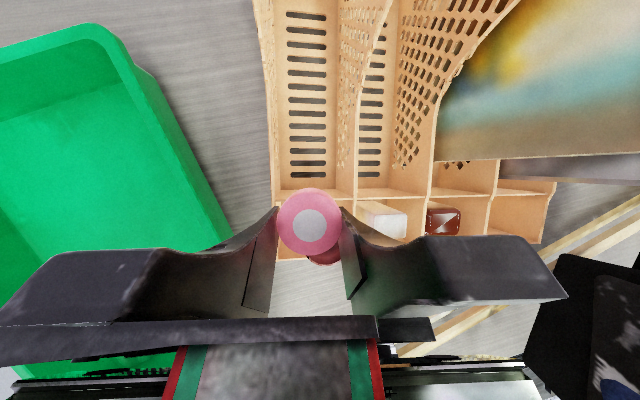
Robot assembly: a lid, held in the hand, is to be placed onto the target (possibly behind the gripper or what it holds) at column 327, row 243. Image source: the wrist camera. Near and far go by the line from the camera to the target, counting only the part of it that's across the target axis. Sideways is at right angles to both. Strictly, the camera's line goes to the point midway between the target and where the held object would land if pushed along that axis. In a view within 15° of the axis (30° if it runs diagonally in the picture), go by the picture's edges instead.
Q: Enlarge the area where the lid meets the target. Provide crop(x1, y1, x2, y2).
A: crop(220, 130, 420, 330)
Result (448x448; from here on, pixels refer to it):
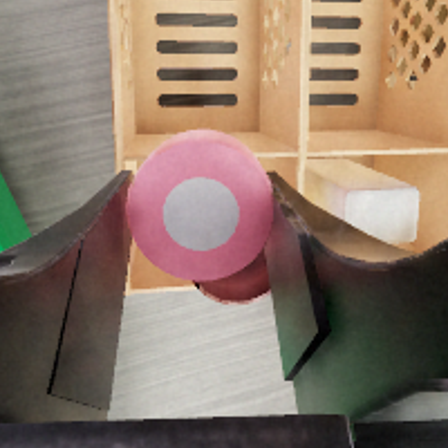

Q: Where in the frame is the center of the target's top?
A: [240, 254]

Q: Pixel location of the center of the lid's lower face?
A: [202, 193]

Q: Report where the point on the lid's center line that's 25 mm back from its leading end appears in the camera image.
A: [200, 214]

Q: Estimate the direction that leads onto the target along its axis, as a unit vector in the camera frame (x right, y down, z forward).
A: [-0.14, -0.16, 0.98]

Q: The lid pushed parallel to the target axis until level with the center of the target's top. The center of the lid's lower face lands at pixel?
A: [201, 188]

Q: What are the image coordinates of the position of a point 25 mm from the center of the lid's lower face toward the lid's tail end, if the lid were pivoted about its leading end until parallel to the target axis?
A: [210, 214]

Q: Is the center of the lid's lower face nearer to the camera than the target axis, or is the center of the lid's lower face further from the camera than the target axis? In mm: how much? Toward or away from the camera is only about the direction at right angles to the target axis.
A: nearer, 29.6 mm

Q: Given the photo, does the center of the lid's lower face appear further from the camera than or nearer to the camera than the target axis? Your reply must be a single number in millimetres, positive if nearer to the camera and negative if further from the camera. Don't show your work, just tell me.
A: 29.6

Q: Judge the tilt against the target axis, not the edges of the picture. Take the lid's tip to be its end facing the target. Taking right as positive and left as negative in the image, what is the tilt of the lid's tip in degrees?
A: 6°

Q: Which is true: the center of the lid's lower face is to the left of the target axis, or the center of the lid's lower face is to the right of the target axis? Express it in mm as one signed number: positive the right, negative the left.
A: -4.0
